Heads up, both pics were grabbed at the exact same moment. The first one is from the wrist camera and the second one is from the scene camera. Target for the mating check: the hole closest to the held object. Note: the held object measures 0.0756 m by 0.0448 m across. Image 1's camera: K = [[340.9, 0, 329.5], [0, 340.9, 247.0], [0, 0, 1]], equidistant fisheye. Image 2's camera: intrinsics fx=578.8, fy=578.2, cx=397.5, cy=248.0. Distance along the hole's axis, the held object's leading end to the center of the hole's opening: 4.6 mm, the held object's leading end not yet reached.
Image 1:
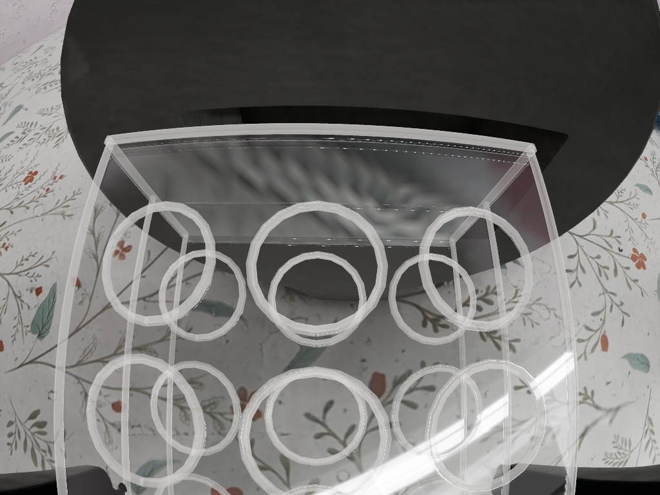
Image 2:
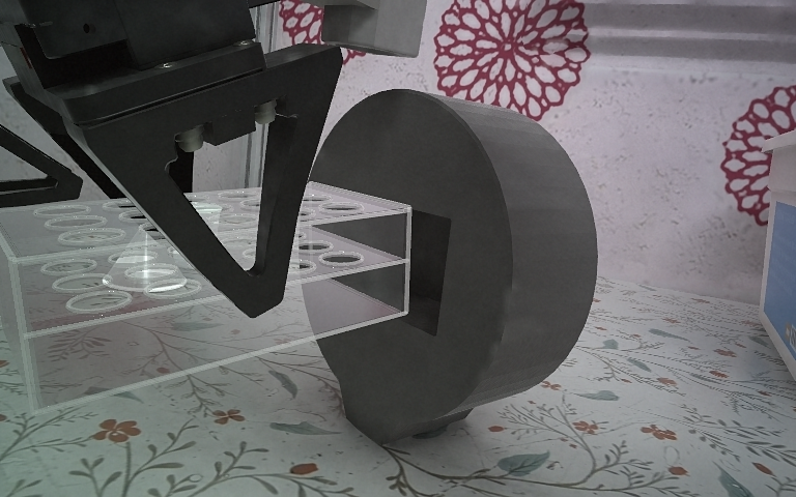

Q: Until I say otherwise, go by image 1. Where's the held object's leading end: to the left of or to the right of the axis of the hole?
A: left
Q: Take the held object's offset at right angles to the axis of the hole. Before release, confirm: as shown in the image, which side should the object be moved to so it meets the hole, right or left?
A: Right
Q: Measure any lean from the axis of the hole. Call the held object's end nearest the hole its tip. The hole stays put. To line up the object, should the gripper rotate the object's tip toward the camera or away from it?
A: Rotate the tip 6.3° away from the camera.
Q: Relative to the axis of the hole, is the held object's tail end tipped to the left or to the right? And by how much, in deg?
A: left, 1.1 degrees
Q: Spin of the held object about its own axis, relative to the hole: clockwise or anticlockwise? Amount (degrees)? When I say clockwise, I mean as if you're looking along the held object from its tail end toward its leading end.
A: clockwise, 0.1 degrees
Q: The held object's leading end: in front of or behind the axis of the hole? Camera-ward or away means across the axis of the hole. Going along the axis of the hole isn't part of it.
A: in front
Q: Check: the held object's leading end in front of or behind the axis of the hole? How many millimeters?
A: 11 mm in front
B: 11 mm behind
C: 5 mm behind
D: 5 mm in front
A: D
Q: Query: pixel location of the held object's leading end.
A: (319, 193)
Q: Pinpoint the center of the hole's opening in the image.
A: (378, 187)
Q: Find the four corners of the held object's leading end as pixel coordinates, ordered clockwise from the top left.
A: (104, 134), (537, 142), (453, 237), (185, 233)
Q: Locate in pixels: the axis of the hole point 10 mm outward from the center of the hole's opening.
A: (382, 225)
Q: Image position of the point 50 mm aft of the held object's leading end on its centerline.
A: (315, 450)
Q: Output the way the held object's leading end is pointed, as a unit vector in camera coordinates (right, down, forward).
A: [0.01, -0.94, 0.35]
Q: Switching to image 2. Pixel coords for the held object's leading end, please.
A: (355, 242)
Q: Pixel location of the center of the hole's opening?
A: (381, 256)
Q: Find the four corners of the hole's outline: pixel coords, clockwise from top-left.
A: (336, 190), (451, 219), (436, 337), (327, 285)
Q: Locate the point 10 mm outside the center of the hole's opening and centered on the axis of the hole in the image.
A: (362, 257)
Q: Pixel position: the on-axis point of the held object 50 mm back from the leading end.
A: (249, 259)
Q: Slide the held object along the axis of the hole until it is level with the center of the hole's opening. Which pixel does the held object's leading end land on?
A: (364, 241)
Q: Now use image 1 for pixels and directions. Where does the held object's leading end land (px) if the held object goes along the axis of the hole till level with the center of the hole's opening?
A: (319, 176)
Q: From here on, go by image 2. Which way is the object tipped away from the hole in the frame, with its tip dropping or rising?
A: rising
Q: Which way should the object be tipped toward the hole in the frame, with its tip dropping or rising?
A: dropping
